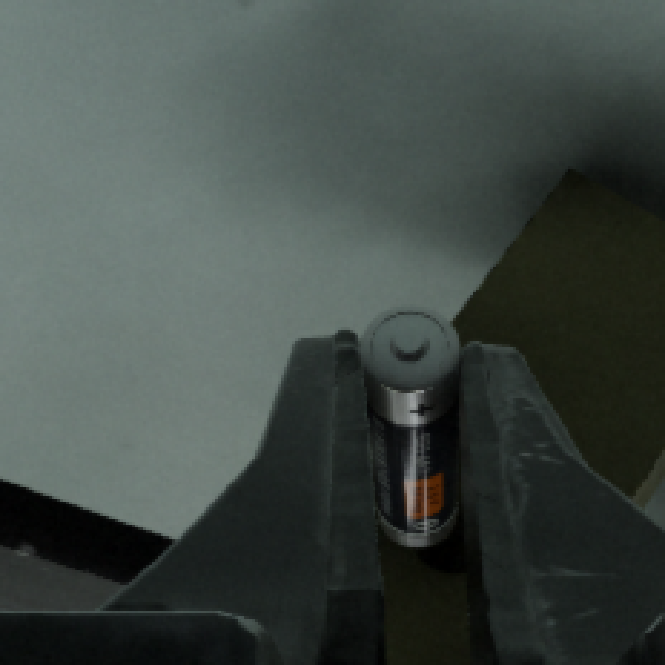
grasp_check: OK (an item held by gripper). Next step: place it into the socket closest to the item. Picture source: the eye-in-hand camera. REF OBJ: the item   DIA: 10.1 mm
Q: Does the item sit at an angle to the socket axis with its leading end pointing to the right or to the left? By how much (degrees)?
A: Right, 1°
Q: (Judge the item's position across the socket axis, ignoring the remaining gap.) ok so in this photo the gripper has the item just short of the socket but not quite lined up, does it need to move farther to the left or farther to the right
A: farther to the right
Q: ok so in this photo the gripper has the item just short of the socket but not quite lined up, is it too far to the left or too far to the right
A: too far to the left
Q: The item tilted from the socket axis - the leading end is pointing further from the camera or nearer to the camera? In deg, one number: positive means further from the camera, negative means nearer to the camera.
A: -5
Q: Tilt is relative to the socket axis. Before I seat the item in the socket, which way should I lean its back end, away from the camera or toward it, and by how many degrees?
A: Toward the camera, by 5 degrees.
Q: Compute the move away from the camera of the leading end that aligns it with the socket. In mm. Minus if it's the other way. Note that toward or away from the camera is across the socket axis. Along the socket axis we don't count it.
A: 0
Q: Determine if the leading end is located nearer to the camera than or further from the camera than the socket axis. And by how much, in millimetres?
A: 0 mm
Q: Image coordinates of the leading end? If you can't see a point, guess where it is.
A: [417, 513]
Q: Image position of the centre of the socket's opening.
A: [456, 527]
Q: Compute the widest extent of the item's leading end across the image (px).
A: 80 px
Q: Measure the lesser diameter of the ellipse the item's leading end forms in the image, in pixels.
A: 72 px
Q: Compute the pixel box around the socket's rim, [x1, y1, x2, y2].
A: [407, 482, 504, 573]
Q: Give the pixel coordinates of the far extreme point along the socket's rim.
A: [457, 482]
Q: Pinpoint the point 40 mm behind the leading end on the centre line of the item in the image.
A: [410, 358]
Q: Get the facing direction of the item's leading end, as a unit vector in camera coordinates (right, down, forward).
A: [0.03, 0.61, 0.79]
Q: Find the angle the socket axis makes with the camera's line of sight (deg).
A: 18°
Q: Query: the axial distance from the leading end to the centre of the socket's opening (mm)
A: 7 mm
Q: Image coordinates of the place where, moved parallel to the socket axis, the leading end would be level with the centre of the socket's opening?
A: [417, 529]
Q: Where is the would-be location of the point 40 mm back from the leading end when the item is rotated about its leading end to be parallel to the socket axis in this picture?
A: [417, 386]
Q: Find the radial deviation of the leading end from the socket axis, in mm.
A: 5 mm
